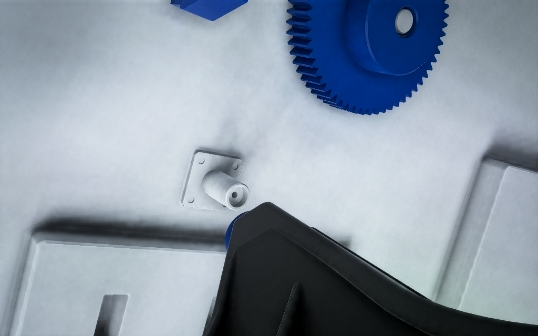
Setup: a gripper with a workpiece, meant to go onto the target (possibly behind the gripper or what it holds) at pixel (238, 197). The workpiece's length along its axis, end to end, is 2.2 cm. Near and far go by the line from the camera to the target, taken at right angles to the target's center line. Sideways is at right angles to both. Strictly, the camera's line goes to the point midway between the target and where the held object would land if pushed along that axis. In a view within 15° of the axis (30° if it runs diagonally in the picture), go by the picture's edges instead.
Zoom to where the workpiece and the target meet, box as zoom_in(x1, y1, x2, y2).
zoom_in(160, 130, 310, 280)
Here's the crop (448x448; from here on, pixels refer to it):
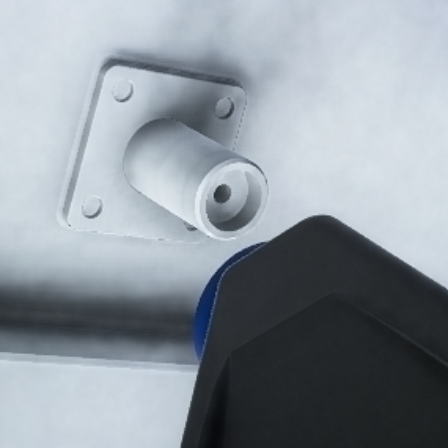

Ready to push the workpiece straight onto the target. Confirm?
No. Tilt the workpiece's rear end 2° toward the bottom of the picture and 6° further from the camera, pivoting on its leading end. Shift the workpiece 8 mm toward the top of the picture and 4 mm further from the camera. Then push it straight on.

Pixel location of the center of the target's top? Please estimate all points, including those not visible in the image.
(234, 200)

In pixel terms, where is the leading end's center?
(264, 318)

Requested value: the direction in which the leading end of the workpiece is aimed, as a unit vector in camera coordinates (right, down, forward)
[-0.50, -0.18, 0.84]

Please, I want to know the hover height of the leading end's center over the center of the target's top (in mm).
18 mm

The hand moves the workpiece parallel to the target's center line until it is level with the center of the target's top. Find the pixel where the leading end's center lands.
(163, 250)

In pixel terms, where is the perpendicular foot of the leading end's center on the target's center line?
(340, 263)
